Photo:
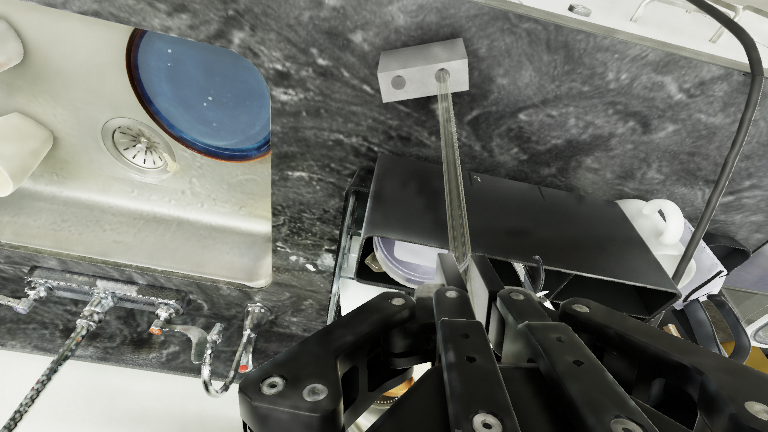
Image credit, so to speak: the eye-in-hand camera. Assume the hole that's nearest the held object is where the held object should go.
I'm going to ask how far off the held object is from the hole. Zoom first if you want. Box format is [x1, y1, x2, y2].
[390, 20, 490, 120]
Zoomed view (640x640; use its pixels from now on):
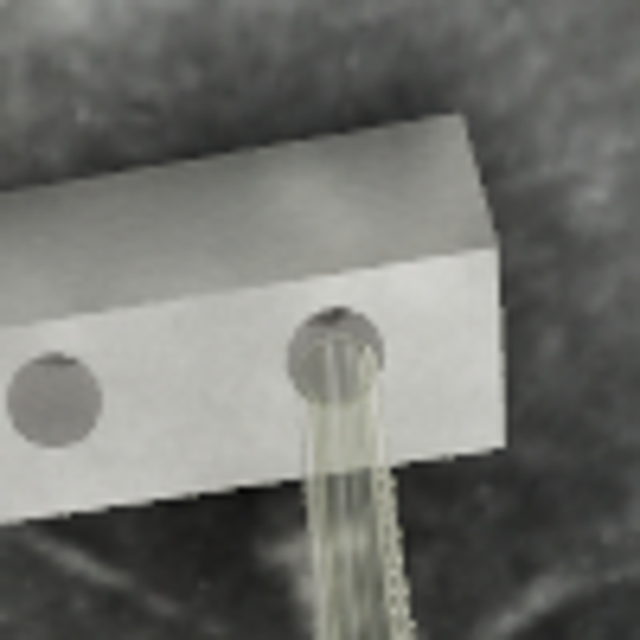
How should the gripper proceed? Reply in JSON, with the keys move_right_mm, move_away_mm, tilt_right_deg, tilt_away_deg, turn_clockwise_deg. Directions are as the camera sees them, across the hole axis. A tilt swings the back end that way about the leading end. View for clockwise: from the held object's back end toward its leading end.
{"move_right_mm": 0.0, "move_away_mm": 4.7, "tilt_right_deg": 1, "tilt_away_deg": -5, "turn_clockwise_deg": 0}
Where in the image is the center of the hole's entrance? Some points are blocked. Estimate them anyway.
[334, 357]
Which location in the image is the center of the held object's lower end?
[336, 372]
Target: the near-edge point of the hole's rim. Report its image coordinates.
[328, 308]
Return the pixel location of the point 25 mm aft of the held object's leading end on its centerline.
[348, 482]
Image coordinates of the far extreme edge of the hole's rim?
[341, 404]
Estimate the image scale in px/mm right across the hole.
8.2
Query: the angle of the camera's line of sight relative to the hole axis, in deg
22.5
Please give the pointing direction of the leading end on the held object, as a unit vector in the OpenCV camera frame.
[0.06, -0.74, 0.67]
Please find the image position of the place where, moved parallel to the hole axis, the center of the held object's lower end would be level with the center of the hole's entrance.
[330, 320]
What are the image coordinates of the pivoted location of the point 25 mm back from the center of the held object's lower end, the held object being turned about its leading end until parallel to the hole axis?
[348, 464]
